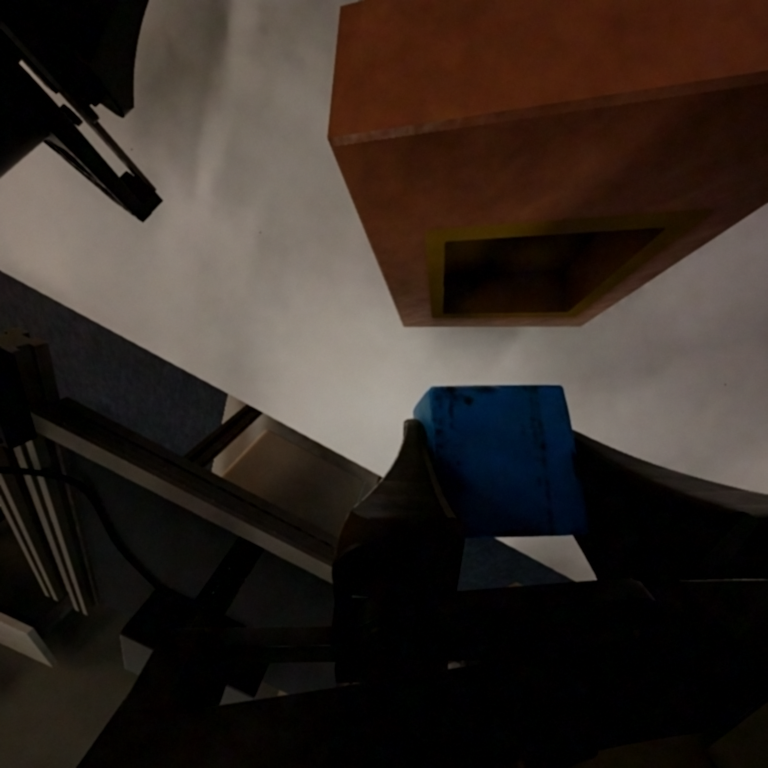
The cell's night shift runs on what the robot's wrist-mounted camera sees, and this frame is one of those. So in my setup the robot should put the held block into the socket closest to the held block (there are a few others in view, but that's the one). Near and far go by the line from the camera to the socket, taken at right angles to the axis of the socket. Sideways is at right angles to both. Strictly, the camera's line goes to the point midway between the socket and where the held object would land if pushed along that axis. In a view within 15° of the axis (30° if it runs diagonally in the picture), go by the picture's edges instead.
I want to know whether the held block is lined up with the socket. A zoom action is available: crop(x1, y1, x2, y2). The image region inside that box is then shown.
crop(338, 200, 768, 630)
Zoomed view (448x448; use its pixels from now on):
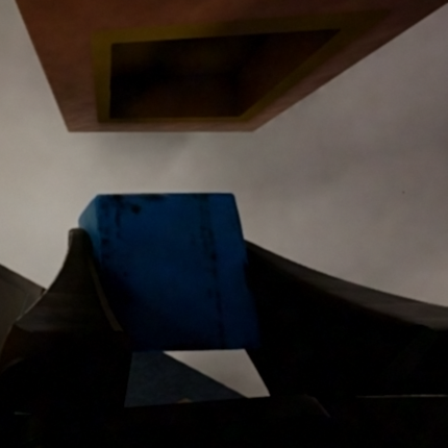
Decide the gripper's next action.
Tilt the held block's back end 7° to the left and 6° further from the camera, pivoting on its leading end. Turn it 12° anticlockwise, as seen from its back end. Move the held block 15.9 mm to the right and 25.9 mm nearer to the camera. Then guide it straight in.
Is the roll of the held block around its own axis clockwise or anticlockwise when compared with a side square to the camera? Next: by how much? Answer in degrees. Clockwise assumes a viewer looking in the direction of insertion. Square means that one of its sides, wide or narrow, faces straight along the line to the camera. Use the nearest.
20° clockwise
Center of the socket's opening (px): (188, 88)
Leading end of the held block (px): (141, 206)
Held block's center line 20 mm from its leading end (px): (146, 254)
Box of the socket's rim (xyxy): [109, 28, 344, 118]
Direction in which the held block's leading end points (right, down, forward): [-0.02, -0.97, 0.25]
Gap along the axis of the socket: 39.2 mm
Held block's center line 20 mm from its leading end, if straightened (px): (140, 253)
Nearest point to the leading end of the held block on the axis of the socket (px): (187, 201)
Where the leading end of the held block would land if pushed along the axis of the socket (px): (144, 119)
